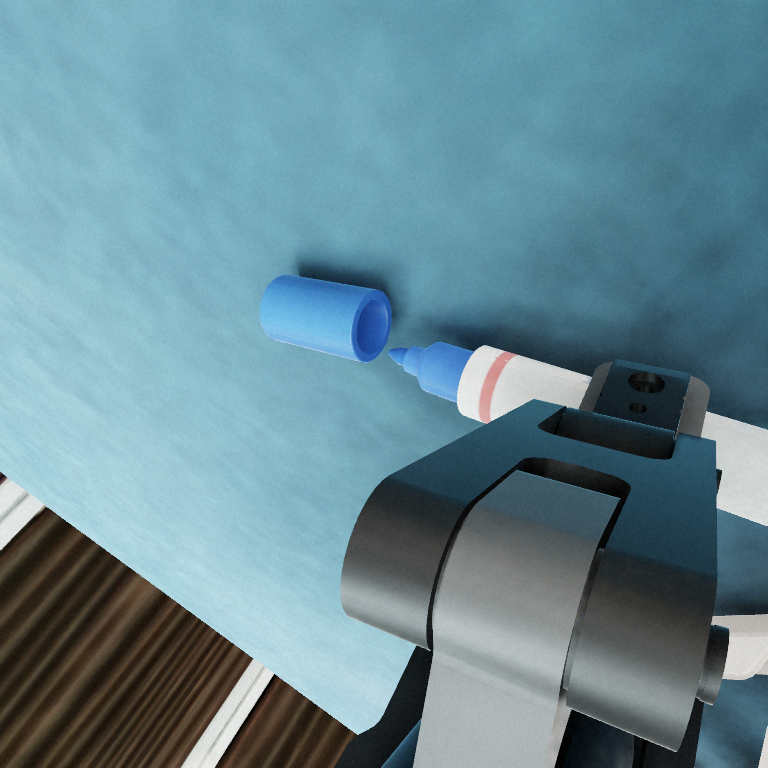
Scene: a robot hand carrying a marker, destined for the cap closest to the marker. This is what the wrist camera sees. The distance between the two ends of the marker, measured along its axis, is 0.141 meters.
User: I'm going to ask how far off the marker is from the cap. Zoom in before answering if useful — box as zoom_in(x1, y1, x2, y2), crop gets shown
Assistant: zoom_in(320, 280, 500, 460)
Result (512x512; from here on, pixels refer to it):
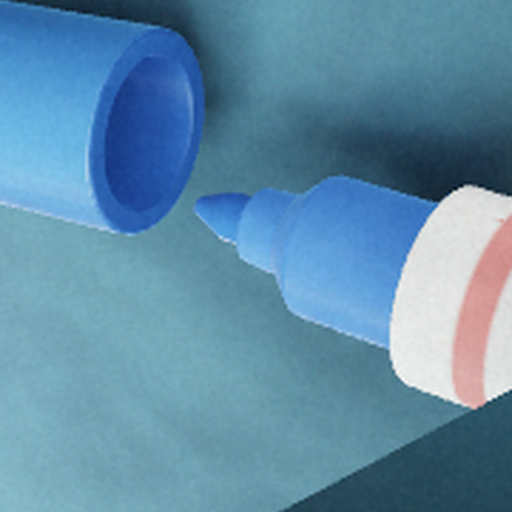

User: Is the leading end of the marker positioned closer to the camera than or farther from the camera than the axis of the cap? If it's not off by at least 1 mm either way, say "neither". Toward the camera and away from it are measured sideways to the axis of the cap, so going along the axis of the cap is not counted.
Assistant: farther
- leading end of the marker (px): [197, 204]
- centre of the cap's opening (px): [150, 133]
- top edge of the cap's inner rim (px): [167, 56]
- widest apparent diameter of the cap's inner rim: 155 px
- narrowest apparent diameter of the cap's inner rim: 82 px
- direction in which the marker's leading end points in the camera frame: [-0.81, -0.30, 0.50]
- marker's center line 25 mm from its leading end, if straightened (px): [442, 261]
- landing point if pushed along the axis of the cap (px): [175, 199]
